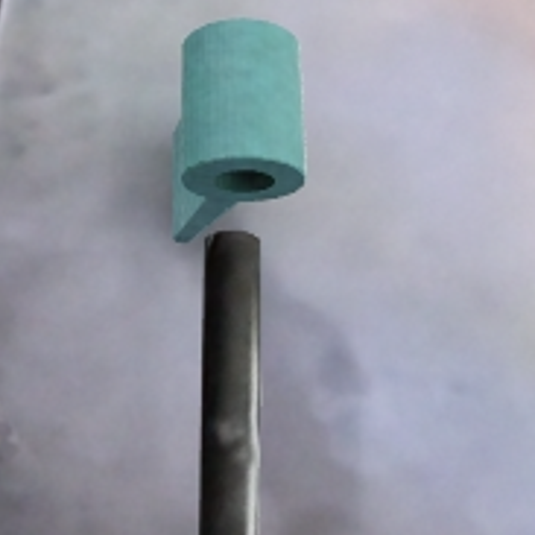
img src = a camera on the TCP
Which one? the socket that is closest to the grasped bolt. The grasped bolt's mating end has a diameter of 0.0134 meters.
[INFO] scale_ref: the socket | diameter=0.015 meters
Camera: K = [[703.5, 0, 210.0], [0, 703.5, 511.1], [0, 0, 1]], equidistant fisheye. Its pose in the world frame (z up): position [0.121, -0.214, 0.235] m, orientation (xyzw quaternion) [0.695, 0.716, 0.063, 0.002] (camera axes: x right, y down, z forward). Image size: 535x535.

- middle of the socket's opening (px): (243, 181)
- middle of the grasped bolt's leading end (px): (232, 239)
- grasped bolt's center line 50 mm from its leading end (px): (230, 452)
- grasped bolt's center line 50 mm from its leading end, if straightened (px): (234, 452)
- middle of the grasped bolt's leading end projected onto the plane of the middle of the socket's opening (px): (231, 178)
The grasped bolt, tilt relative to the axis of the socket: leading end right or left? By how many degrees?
right, 1°
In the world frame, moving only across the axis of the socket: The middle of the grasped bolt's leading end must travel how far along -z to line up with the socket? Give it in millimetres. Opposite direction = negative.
+2
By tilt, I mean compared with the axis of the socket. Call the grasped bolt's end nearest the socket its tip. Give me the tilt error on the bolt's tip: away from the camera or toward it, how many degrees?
Away from the camera, 4°
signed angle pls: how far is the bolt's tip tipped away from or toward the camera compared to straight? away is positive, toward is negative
+4°
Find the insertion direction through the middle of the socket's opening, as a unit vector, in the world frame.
[-1.00, -0.04, 0.00]
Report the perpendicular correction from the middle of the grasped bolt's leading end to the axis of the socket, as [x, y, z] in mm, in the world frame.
[-0.1, 3.1, -1.6]
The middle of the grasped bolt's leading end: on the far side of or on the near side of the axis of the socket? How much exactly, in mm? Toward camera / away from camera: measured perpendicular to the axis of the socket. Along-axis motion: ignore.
near side, 2 mm
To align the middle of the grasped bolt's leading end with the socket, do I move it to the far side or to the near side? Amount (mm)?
far side, 2 mm
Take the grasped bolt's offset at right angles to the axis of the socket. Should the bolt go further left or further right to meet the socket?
right
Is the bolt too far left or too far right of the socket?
left
